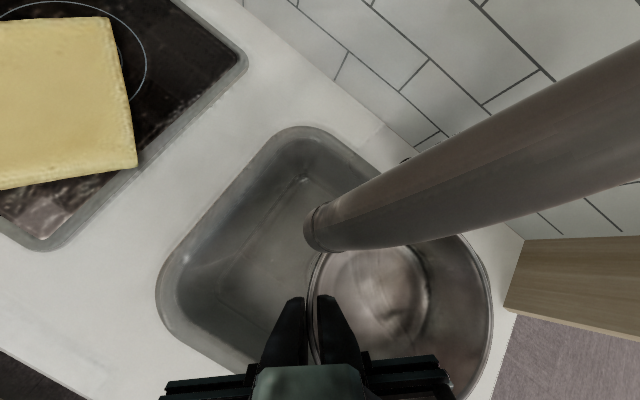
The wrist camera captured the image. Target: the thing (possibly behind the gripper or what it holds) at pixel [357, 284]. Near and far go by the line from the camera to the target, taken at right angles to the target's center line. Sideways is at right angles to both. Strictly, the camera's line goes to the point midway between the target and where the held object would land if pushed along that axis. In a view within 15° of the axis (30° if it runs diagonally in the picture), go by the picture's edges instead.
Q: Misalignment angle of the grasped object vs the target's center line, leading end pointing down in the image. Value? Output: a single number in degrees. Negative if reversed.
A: -1
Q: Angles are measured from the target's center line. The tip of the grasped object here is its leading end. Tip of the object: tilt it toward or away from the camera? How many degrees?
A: Toward, 3°
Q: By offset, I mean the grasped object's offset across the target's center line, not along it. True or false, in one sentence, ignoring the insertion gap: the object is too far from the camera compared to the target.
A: True, it is too far from the camera.
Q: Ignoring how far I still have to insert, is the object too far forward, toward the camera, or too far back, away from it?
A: It's too far back.
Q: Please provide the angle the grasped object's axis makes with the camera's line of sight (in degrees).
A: 25
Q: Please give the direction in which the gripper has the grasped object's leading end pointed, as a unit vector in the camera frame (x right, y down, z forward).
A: [-0.22, 0.19, 0.96]
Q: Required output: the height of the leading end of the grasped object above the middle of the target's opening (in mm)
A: 6
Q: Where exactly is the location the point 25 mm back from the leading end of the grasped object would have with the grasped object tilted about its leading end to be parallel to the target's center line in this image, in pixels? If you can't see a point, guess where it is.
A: [388, 298]
